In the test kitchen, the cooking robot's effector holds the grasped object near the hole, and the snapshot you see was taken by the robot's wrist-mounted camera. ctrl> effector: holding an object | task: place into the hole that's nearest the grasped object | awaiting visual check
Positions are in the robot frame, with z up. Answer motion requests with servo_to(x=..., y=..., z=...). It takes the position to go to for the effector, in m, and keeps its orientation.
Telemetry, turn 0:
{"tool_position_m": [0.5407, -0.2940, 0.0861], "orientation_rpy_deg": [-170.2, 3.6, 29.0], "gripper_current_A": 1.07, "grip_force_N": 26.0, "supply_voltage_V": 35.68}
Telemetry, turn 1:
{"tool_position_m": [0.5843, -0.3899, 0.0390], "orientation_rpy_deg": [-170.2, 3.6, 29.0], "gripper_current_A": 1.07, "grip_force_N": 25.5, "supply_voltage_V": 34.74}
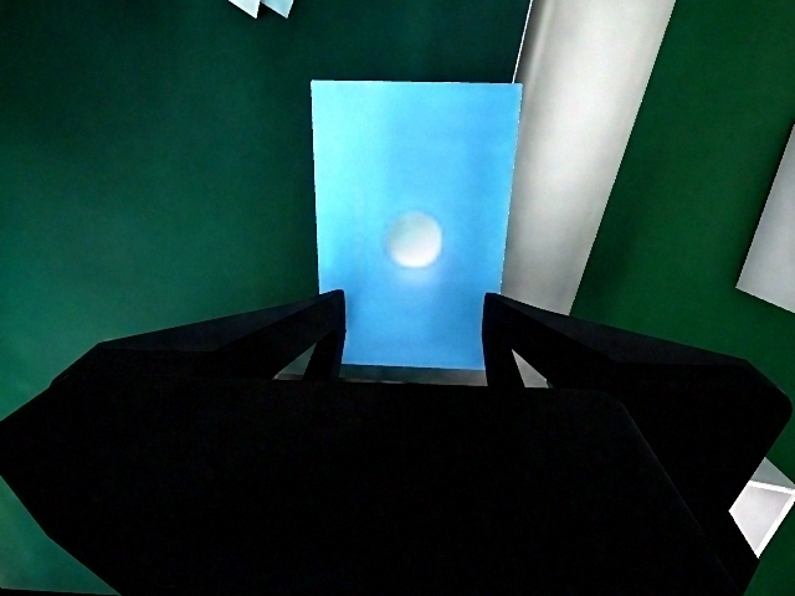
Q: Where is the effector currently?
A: [0.5843, -0.3899, 0.0390]
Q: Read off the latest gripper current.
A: 1.07 A
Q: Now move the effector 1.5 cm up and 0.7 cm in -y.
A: servo_to(x=0.5843, y=-0.3969, z=0.0540)
